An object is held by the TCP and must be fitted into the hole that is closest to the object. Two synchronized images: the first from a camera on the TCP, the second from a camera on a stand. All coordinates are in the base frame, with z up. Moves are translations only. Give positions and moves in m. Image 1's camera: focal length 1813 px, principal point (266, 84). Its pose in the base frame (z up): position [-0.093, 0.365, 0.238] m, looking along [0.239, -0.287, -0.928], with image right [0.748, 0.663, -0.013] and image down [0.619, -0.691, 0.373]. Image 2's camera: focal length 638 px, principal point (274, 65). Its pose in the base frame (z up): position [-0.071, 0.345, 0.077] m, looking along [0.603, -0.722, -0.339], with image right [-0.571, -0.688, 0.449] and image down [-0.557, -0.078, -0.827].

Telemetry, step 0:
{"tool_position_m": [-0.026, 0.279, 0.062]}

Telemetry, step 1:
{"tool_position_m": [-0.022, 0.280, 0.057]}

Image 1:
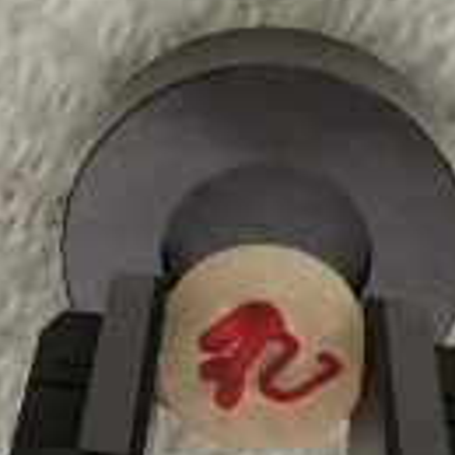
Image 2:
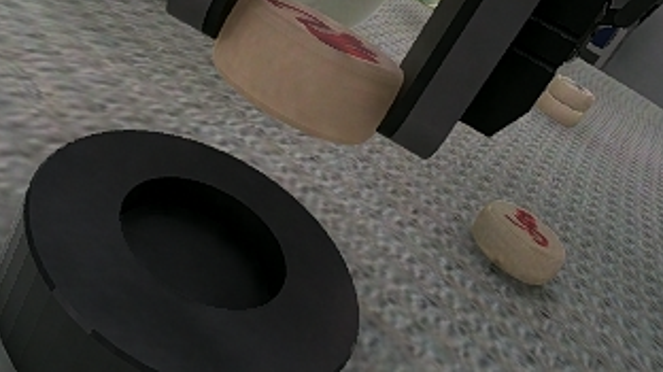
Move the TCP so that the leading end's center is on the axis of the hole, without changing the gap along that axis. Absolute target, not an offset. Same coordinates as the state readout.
[-0.017, 0.275, 0.057]
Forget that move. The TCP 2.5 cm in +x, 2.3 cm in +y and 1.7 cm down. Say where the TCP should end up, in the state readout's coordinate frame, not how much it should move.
[0.003, 0.303, 0.040]
